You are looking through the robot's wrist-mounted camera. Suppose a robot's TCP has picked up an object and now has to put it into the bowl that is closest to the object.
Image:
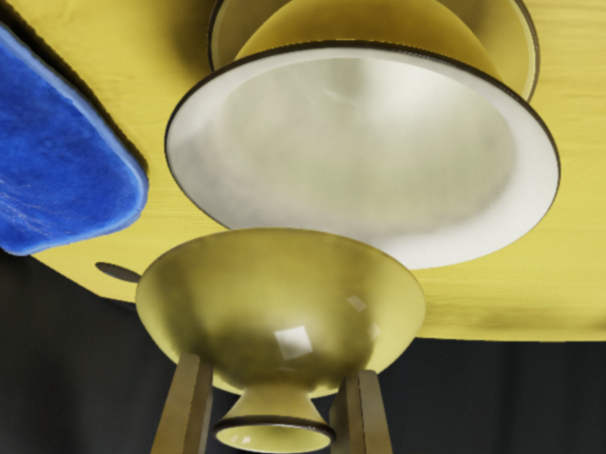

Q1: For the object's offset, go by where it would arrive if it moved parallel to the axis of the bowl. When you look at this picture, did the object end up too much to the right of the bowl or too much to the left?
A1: left

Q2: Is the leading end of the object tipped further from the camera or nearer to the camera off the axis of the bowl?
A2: further

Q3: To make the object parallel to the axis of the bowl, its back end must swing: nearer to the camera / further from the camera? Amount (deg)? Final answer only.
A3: further, 17.9°

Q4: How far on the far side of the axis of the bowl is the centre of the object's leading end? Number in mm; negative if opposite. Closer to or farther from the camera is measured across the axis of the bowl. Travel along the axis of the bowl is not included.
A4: 26

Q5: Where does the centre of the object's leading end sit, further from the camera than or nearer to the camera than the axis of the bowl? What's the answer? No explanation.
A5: further
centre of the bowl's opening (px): (358, 197)
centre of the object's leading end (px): (279, 322)
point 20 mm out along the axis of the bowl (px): (348, 281)
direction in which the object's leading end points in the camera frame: [0.06, -0.70, 0.71]
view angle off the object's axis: 60.1°
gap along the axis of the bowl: 26 mm
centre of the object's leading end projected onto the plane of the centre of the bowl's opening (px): (295, 234)
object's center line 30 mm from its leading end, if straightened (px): (257, 435)
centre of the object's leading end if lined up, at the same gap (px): (345, 306)
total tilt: 19.5°
